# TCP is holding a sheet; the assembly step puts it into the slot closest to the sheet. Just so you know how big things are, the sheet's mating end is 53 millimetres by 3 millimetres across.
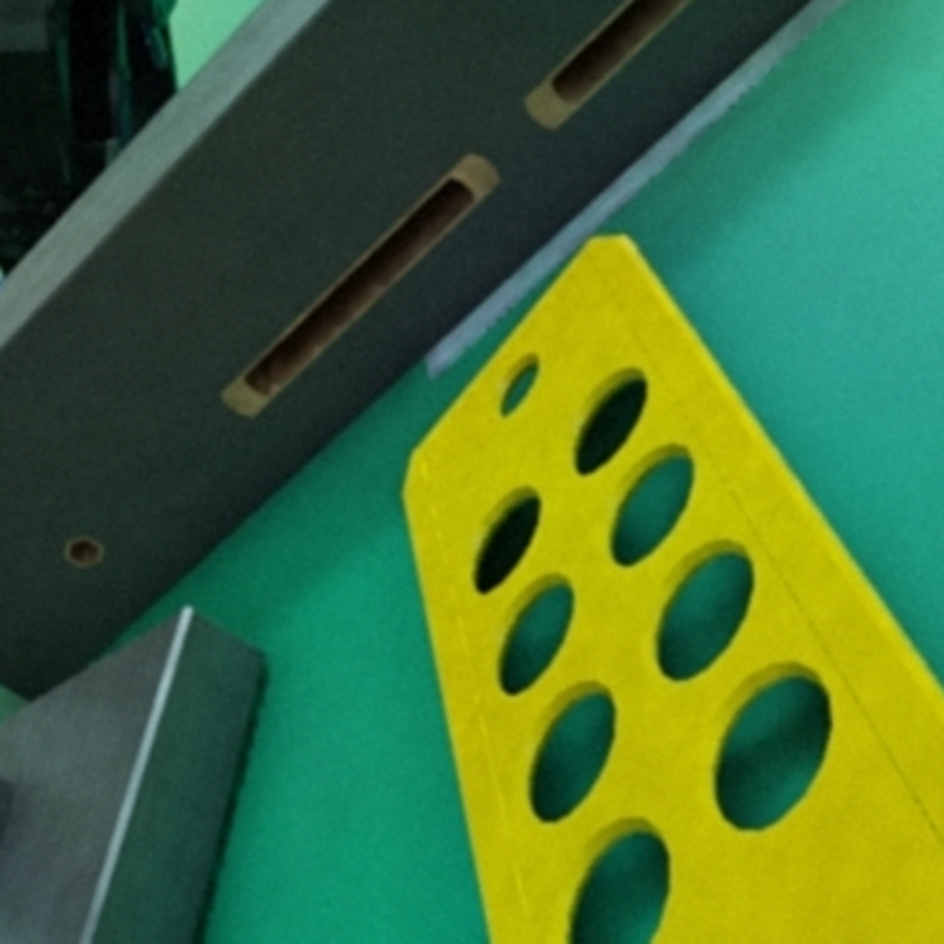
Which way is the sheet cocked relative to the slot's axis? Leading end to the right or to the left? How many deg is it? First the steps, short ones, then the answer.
Leading end at (505, 351)
50 mm back along its center line: (570, 516)
If it were straight, that would be at (550, 558)
The difference has a component of 23.3 px to the right
At about 7.97 px/mm, that's 23.3 / 7.97 = 2.9 mm
Its back end leans asin(2.9 / 50) = 3° that way, so its leading end points to the left
So: 3° left

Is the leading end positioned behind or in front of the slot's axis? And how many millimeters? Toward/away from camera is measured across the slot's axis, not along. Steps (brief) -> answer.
Leading end at (505, 351), slot at (356, 291)
Gap along the axis ≈ 39.9 mm
Pushed straight in, it lands at (480, 234)
Its miss has a component of 40.7 px toward the viewer
Scale that way ≈ 4.96 px/mm
Offset = 40.7 / 4.96 = 8.2 mm
So: 8.2 mm in front

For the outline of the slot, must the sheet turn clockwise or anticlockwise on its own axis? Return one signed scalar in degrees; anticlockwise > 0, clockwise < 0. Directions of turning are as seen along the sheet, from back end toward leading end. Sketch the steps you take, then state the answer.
Across its leading end, its midline runs from (414, 461) to (601, 236)
Matched to the slot, that would run from (403, 453) to (612, 244)
So it's rolled about 6° anticlockwise
So: -6

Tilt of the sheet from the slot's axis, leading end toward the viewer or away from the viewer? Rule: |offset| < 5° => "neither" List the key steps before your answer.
Leading end at (505, 351)
50 mm back along its center line: (570, 516)
If it were straight, that would be at (550, 558)
The difference has a component of 36.5 px toward the viewer
At about 6.19 px/mm, that's 36.5 / 6.19 = 5.9 mm
Its back end leans asin(5.9 / 50) = 7° that way, so its leading end points away from the viewer
So: away

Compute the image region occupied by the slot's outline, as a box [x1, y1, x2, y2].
[239, 173, 479, 399]

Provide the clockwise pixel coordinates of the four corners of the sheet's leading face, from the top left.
(594, 230), (609, 241), (422, 465), (407, 456)

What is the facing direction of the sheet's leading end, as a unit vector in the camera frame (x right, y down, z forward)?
[-0.17, -0.44, 0.88]

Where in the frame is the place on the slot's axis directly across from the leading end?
(363, 415)

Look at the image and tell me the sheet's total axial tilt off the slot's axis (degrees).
8
